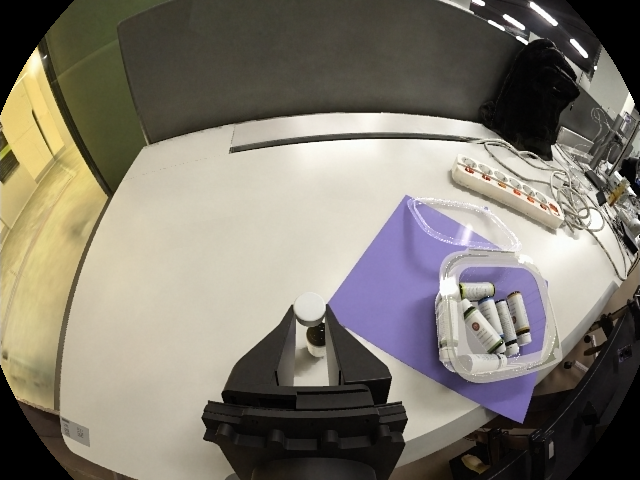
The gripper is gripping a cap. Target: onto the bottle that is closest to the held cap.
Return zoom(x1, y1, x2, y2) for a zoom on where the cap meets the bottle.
zoom(250, 270, 350, 370)
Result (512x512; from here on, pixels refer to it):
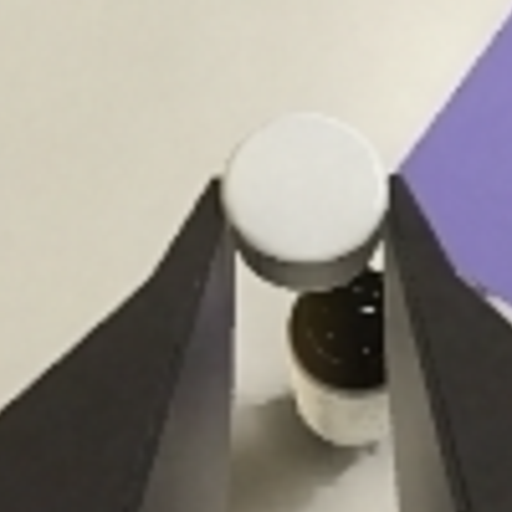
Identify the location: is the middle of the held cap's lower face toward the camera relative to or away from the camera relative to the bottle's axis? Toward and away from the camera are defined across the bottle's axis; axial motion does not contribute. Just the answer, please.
away
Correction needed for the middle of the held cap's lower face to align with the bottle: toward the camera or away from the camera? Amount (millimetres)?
2.3 mm toward
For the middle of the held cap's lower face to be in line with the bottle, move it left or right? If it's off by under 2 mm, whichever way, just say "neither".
right
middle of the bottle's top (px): (355, 313)
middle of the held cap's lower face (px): (307, 220)
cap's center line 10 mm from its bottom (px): (305, 195)
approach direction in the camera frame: [-0.01, 0.61, 0.79]
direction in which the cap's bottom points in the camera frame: [-0.01, 0.60, 0.80]
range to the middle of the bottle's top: 20.6 cm
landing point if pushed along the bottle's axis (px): (312, 301)
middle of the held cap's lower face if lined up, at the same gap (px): (359, 235)
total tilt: 0°
